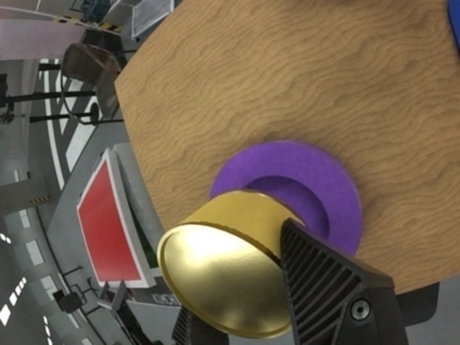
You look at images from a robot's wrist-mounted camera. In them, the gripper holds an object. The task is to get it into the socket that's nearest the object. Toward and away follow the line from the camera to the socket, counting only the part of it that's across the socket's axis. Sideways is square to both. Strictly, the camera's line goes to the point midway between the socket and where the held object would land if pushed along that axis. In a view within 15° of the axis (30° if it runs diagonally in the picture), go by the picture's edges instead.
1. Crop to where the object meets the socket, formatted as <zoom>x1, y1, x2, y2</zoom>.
<zoom>180, 120, 390, 330</zoom>
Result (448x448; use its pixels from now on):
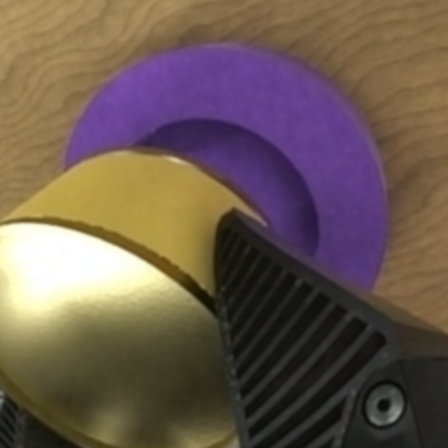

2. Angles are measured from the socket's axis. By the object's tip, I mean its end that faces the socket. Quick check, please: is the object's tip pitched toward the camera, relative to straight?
Yes

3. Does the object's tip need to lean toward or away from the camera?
It needs to lean away from the camera.

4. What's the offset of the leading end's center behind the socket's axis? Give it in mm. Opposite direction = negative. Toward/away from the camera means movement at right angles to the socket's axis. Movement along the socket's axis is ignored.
-0.4

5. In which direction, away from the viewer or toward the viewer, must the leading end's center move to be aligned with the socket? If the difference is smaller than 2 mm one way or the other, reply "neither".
neither

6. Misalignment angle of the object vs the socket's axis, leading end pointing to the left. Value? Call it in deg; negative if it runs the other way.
6

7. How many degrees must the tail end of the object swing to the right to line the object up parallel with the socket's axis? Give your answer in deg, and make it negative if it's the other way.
-6
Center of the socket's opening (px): (205, 229)
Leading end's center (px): (153, 270)
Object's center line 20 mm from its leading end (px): (123, 315)
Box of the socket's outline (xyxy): [108, 119, 318, 322]
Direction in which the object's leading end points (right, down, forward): [0.45, -0.29, 0.85]
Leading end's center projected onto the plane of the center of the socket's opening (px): (198, 222)
